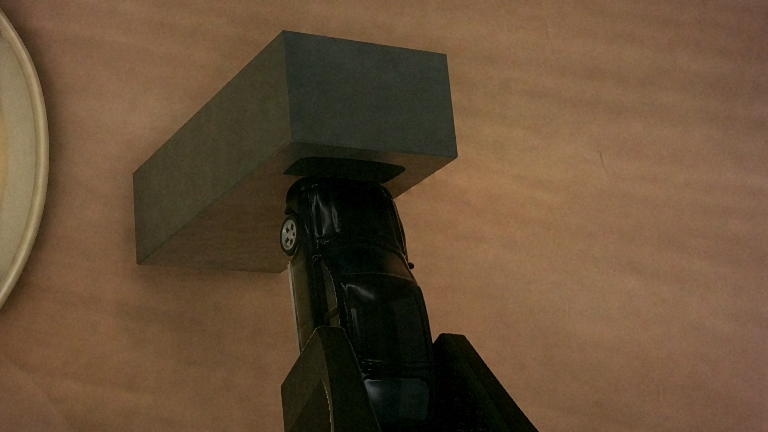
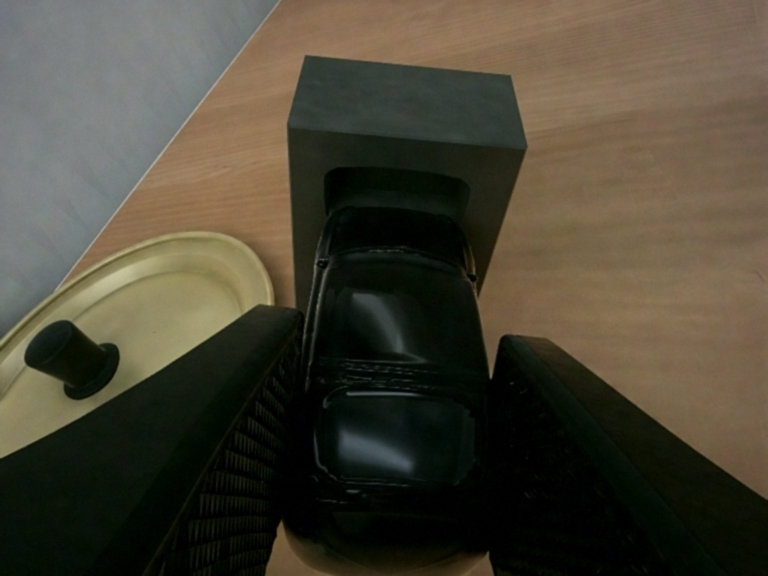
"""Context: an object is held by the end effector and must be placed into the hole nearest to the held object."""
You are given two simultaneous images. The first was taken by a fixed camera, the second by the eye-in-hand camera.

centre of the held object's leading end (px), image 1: (337, 180)
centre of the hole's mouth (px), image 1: (346, 169)
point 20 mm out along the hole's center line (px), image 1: (353, 250)
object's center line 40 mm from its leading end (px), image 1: (359, 339)
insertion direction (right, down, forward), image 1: [-0.09, -0.95, 0.31]
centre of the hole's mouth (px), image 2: (396, 197)
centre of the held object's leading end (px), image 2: (394, 219)
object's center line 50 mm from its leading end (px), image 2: (390, 433)
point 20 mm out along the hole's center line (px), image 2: (394, 270)
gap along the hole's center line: 0.8 mm
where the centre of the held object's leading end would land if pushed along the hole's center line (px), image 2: (394, 217)
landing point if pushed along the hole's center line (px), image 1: (337, 177)
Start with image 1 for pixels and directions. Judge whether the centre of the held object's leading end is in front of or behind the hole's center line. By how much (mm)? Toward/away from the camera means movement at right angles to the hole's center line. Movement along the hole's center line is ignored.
behind, 4.7 mm
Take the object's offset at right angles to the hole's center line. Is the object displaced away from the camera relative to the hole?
Yes
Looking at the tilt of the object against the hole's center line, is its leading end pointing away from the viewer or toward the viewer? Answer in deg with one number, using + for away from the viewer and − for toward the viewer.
5
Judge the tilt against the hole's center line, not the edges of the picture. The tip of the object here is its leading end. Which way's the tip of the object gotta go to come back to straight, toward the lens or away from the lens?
Toward
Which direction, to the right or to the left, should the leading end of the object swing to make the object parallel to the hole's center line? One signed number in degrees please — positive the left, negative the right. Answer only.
-3
